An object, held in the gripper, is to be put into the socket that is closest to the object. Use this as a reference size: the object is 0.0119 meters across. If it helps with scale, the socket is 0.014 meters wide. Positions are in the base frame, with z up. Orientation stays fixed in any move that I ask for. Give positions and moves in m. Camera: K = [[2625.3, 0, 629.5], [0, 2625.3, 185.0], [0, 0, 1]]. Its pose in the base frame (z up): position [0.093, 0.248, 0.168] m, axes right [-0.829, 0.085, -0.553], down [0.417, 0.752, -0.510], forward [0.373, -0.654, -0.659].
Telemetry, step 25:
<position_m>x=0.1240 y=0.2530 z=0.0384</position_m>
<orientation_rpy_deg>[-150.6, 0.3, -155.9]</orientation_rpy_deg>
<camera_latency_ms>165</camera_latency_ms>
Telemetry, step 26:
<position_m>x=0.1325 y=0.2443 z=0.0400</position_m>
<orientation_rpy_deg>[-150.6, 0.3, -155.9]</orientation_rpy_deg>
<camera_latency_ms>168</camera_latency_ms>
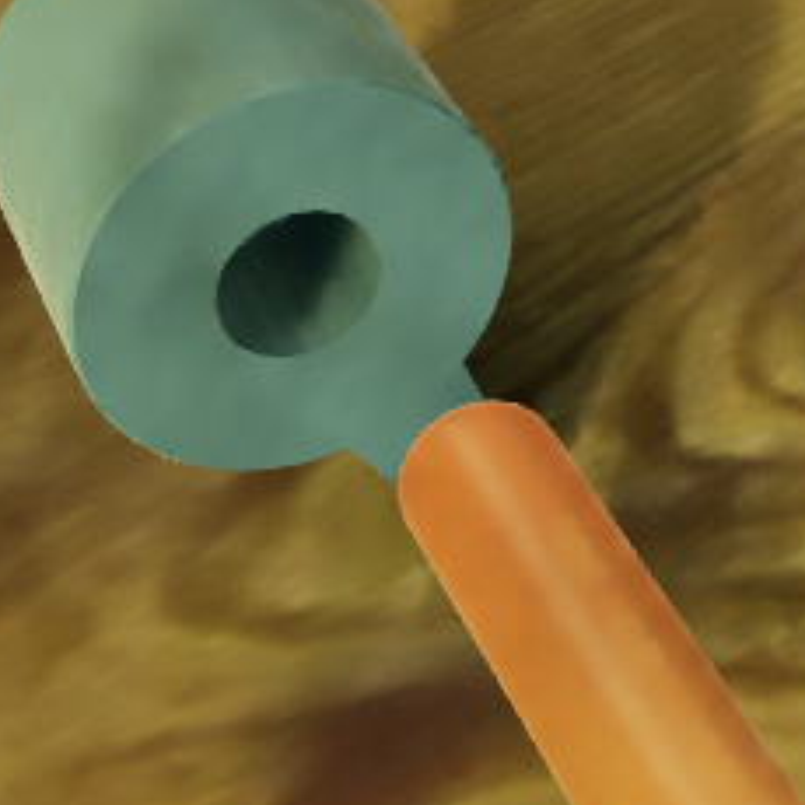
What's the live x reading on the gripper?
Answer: 0.1325 m
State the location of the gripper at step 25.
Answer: x=0.1240 y=0.2530 z=0.0384
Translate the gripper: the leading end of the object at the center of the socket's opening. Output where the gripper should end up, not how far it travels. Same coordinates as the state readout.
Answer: x=0.1507 y=0.2170 z=0.0359
